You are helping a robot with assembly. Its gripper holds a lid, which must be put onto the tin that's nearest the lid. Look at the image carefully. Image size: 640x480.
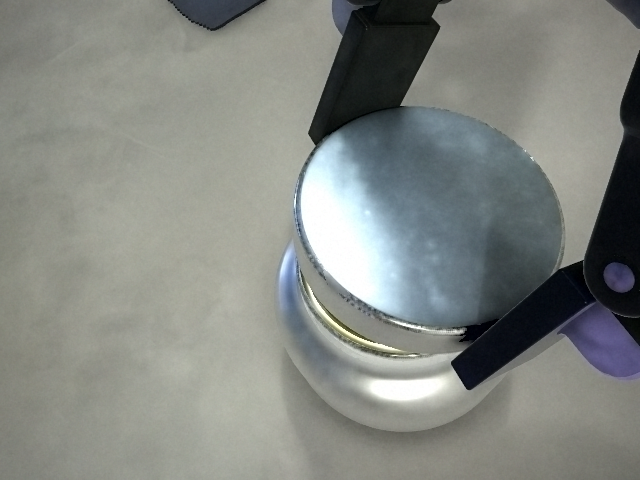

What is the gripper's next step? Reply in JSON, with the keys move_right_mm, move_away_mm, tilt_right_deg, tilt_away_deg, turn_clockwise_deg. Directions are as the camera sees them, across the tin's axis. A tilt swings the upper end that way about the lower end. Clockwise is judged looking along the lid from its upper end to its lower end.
{"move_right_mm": -4.6, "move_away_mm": 0.1, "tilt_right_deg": -9, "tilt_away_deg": -4, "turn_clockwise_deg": 0}
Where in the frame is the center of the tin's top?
(399, 253)
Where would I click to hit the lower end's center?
(418, 232)
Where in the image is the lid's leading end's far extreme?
(421, 138)
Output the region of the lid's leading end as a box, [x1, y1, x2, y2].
[293, 137, 543, 354]
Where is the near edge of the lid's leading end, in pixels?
(413, 353)
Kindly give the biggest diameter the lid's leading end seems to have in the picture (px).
255 px
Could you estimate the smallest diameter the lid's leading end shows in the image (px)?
211 px
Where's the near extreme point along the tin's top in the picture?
(391, 358)
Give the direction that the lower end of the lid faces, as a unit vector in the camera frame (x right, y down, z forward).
[-0.05, 0.50, 0.87]
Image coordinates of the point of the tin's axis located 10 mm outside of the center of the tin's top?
(399, 236)
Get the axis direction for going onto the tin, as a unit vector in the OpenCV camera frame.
[0.12, 0.45, 0.88]
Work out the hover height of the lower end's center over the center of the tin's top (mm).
12.8 mm
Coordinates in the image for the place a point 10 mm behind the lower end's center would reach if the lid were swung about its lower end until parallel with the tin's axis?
(419, 213)
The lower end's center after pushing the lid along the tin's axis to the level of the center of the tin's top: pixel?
(415, 254)
